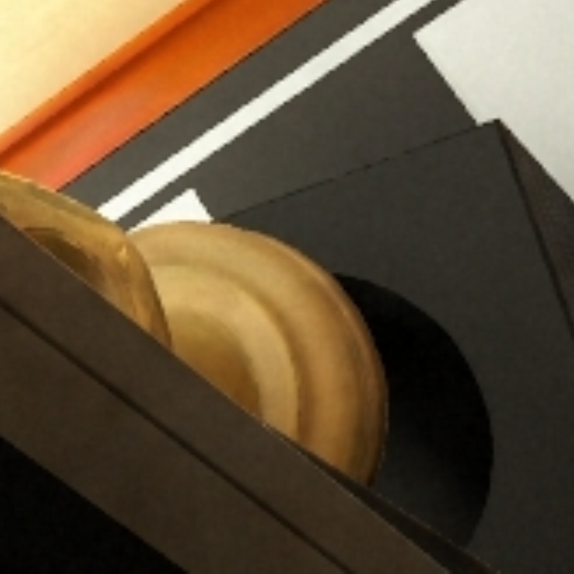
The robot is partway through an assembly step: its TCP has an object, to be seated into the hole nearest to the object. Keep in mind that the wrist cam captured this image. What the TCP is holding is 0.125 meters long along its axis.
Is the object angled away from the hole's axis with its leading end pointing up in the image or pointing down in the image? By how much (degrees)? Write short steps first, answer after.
Leading end at (211,406)
10 mm back along its center line: (174,399)
If it were straight, that would be at (175,392)
The difference has a component of 7.1 px down in the image
At about 10.24 px/mm, that's 7.1 / 10.24 = 0.7 mm
Its rear end leans asin(0.7 / 10) = 4° that way, so its leading end points up in the image
=> up, 4 degrees
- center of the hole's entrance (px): (310,445)
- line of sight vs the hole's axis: 19 degrees
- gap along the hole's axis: 33.1 mm
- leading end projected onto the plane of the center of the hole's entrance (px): (312,445)
